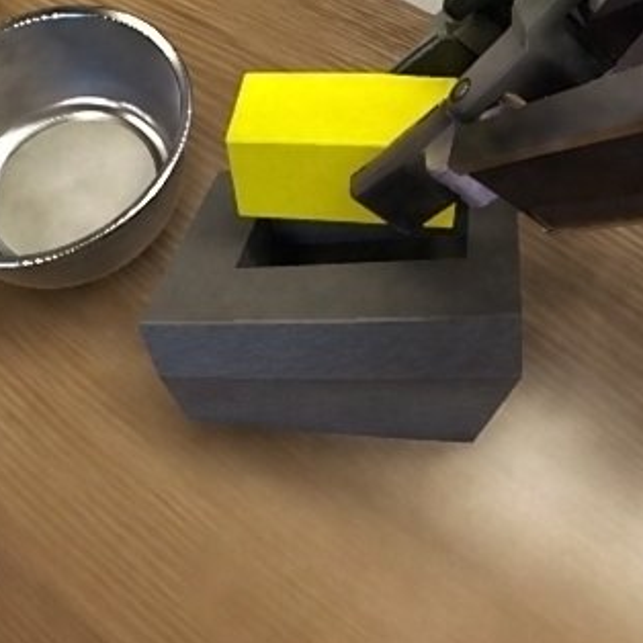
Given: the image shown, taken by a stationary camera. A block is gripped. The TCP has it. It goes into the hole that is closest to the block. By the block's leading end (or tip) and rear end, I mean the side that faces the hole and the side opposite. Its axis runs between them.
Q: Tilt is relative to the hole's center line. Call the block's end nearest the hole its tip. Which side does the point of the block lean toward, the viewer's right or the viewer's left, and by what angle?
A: The viewer's left, 7°
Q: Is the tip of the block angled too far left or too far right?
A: Too far left
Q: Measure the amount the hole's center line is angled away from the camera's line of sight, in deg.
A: 56°
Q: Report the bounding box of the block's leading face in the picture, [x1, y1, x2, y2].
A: [239, 148, 453, 230]
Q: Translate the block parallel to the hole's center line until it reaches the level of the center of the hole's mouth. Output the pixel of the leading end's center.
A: [355, 214]
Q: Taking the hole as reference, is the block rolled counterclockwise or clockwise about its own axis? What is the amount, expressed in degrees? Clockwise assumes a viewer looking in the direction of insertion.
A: counterclockwise, 1°
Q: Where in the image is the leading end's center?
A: [350, 186]
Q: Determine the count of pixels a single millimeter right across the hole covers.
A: 3.5
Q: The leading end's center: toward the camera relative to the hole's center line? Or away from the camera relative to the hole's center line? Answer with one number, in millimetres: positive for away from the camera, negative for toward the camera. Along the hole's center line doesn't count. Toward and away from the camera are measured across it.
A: 5.9
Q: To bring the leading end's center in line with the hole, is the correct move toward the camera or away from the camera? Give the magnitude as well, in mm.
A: toward, 5.9 mm
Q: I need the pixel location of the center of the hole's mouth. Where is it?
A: [356, 226]
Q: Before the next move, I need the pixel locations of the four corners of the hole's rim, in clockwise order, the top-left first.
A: [263, 200], [469, 185], [467, 257], [235, 268]
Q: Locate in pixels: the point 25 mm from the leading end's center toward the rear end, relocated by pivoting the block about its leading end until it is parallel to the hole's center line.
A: [332, 108]
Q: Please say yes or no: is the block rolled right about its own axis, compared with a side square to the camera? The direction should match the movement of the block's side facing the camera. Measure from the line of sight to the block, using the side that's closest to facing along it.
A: no
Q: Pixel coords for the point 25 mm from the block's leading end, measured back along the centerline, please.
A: [346, 118]
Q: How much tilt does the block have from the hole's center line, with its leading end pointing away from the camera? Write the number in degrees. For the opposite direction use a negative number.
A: 14
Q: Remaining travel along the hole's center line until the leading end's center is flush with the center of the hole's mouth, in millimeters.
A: 9.9 mm
